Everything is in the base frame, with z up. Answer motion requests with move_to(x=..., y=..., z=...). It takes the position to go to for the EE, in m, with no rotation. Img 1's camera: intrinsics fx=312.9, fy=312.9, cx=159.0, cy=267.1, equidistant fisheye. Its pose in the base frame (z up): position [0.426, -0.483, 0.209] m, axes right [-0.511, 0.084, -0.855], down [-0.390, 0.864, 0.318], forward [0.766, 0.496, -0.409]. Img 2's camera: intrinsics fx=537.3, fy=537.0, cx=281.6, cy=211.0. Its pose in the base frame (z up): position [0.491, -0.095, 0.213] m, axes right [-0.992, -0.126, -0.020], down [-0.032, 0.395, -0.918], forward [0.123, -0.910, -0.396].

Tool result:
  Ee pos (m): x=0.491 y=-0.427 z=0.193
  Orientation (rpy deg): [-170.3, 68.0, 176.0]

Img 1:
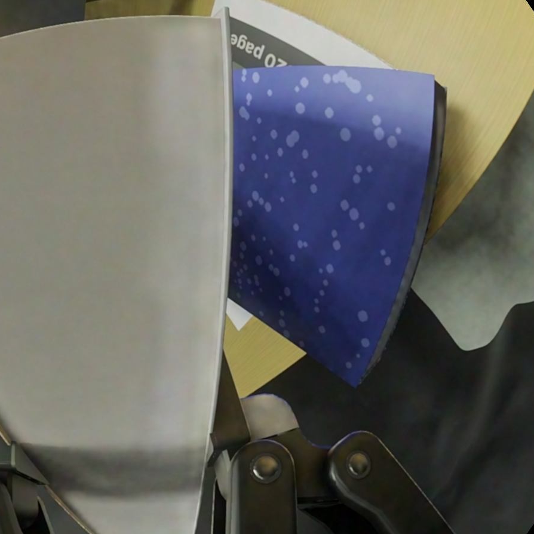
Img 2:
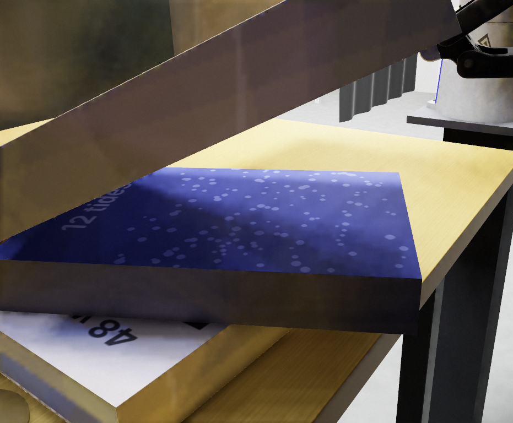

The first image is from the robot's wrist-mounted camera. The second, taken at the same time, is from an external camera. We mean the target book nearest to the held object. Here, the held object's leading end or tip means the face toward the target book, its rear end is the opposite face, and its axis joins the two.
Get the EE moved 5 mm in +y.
move_to(x=0.491, y=-0.422, z=0.193)
